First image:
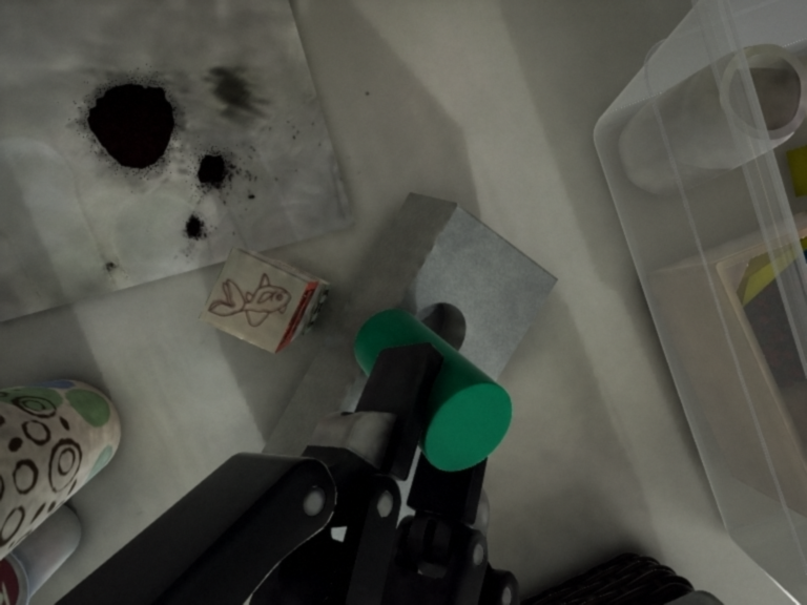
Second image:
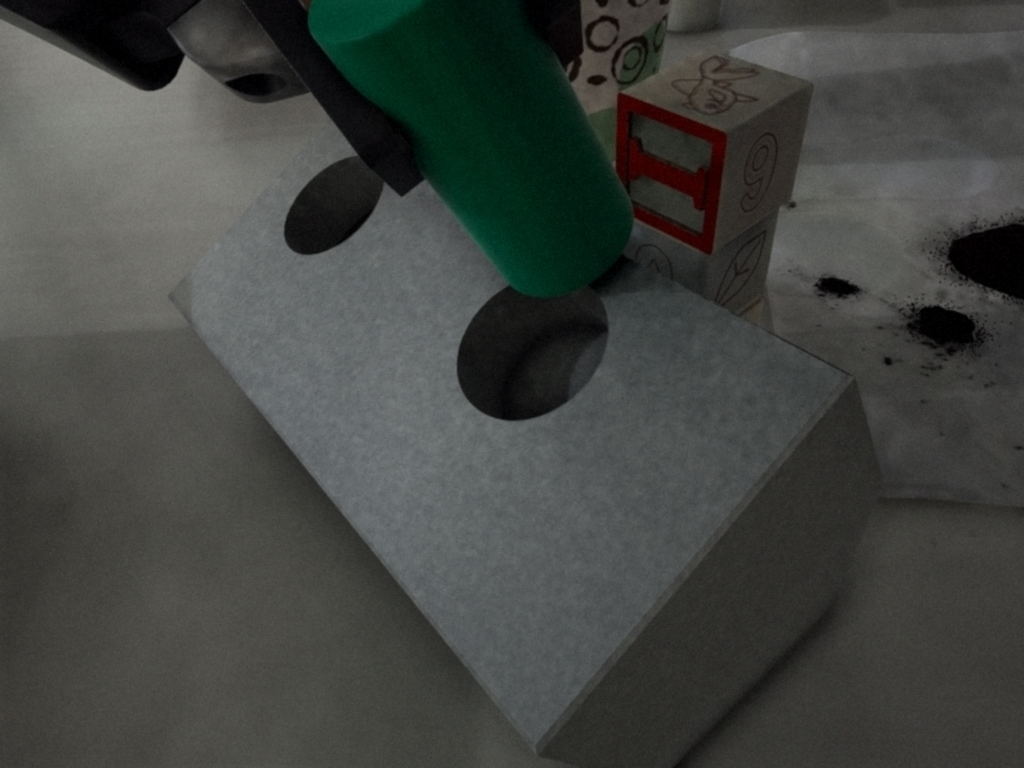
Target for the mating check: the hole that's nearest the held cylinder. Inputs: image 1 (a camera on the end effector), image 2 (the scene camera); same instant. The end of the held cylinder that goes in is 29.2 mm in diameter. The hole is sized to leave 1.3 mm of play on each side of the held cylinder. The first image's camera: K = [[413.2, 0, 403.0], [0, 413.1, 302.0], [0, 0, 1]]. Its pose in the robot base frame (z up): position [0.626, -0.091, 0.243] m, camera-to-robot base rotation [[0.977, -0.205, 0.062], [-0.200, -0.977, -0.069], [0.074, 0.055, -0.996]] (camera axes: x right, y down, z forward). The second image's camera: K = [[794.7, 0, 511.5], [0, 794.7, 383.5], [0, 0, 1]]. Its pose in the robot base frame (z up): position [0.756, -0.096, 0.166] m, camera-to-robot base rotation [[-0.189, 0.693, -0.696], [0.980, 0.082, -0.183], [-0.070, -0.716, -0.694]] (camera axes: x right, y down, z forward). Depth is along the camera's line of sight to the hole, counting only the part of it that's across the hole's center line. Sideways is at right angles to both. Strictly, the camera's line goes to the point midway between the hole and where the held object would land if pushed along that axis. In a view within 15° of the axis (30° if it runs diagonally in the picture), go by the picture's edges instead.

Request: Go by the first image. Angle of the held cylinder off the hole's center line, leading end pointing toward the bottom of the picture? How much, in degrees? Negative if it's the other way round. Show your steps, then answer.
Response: Leading end at (388, 341)
50 mm back along its center line: (450, 411)
If it were straight, that would be at (453, 409)
The difference has a component of 3.5 px toward the bottom of the picture
At about 3.37 px/mm, that's 3.5 / 3.37 = 1.0 mm
Its back end leans asin(1.0 / 50) = 1° that way, so its leading end points toward the top of the picture
Answer: -1
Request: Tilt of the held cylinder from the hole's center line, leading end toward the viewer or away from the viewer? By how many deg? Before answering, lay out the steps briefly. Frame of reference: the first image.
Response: If it were straight, the held cylinder would be seen about 34° from end-on
It's seen about 34° from end-on
Its back end leans 34 - 34 = 0°
Answer: 0°
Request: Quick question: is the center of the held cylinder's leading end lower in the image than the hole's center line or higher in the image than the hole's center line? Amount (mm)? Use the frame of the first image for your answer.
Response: lower, 14.4 mm
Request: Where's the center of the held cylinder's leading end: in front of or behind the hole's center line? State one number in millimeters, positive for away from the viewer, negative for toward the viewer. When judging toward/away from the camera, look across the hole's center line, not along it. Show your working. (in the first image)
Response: The first image: leading end at (388, 341), hole at (434, 337)
The second image: leading end at (564, 236), hole at (529, 344)
Let g be the gap along the axis, d the offset away from the first image's camera, and s the offset downward in the first image
s ≈ 14.4 mm
In the first image it looks -13.4 mm out along the axis: 0.63 g + 0.78 d - 0.05 s = -13.4
In the second image it looks 18.8 mm across the axis (right is positive): -1.0 d + 0.07 s = 18.8
Solving: g = 1.9 mm, d = -17.8 mm
Answer: -17.8
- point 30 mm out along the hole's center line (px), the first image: (474, 369)
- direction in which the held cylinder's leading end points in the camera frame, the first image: [-0.41, -0.34, 0.85]
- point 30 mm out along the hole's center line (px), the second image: (445, 248)
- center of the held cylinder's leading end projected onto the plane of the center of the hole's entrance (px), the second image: (568, 242)
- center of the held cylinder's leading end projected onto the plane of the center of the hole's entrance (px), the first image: (386, 339)
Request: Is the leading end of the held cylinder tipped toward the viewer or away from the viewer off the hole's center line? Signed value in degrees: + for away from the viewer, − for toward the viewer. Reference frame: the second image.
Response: -1
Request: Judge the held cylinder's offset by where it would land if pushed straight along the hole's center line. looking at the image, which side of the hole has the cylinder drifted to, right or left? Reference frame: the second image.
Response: right
